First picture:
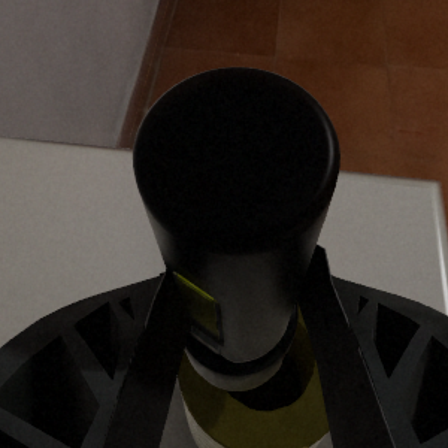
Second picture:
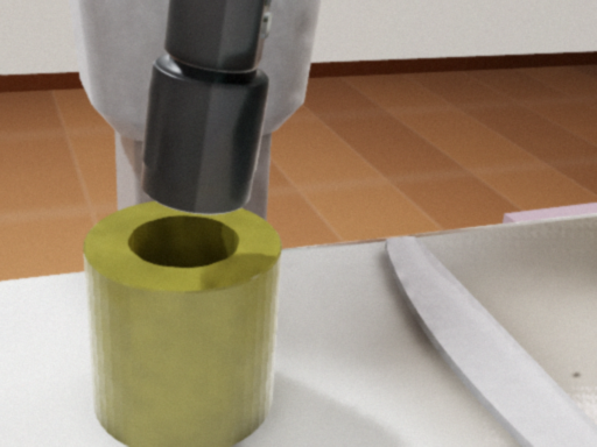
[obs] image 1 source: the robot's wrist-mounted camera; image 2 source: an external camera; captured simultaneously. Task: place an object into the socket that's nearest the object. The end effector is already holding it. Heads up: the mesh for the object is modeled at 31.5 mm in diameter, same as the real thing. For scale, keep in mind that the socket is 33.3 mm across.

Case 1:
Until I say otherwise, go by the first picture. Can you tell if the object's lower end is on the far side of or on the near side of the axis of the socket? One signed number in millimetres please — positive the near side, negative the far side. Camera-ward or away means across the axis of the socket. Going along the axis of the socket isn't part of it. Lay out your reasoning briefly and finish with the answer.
The first picture: bottom at [237, 336], socket at [265, 356]
The second picture: bottom at [195, 191], socket at [184, 240]
Let g be the gap along the axis, d the offset away from the first picture's camera, and s the offset to the right in the first picture
s ≈ -9.7 mm
In the first picture it looks 3.4 mm out along the axis: 0.28 g + 0.96 d + 0.08 s = 3.4
In the second picture it looks 13.6 mm out along the axis: 0.88 g - 0.08 d + 0.47 s = 13.6
Solving: g = 20.5 mm, d = -1.6 mm
So: +1.6
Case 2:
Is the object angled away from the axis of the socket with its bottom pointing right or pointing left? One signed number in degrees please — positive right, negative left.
0
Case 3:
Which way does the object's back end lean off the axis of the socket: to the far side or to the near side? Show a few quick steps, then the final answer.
If it were straight, the object would be seen about 17° from end-on
It's seen about 11° from end-on
Its back end leans 17 - 11 = 6° to the near side, so its bottom points to the far side
So: Near side
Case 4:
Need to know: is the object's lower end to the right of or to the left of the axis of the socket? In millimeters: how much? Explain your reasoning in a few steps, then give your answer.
Bottom at [237, 336], socket at [265, 356]
Gap along the axis ≈ 20.5 mm
Pushed straight in, it lands at [236, 356]
Its miss has a component of 28.9 px left
Scale that way ≈ 2.99 px/mm
Offset = 28.9 / 2.99 = 9.7 mm
So: 9.7 mm left
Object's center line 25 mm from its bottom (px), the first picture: [237, 318]
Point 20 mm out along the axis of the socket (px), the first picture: [269, 337]
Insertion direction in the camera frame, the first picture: [-0.05, 0.62, 0.78]
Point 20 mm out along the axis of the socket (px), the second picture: [184, 179]
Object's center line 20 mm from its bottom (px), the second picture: [204, 124]
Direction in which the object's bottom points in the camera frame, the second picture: [-0.18, 0.89, 0.42]
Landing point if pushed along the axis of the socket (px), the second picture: [195, 255]
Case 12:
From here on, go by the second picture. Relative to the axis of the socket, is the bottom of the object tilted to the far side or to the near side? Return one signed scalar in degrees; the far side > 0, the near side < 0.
-1
